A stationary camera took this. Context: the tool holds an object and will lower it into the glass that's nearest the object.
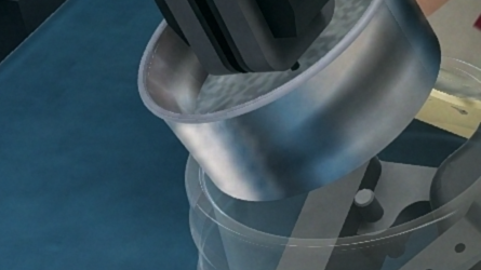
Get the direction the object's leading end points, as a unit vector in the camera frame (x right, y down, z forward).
[0.54, 0.68, 0.49]
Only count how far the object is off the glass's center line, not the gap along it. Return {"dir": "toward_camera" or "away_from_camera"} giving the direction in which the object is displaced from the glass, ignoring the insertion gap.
{"dir": "away_from_camera"}
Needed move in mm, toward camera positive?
1.6 mm
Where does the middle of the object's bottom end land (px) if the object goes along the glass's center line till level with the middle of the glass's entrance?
(329, 143)
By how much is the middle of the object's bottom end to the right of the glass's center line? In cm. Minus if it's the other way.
-0.35
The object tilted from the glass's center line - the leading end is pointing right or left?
Right
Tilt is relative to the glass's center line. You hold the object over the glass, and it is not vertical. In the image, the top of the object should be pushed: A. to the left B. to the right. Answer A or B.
B
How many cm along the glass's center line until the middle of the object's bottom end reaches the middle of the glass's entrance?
0.84 cm
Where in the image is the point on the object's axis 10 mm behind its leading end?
(294, 65)
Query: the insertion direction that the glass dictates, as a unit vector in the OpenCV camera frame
[0.25, 0.79, 0.57]
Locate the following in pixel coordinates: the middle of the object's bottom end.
(321, 105)
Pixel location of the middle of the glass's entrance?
(350, 143)
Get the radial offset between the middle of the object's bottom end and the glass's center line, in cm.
0.39 cm
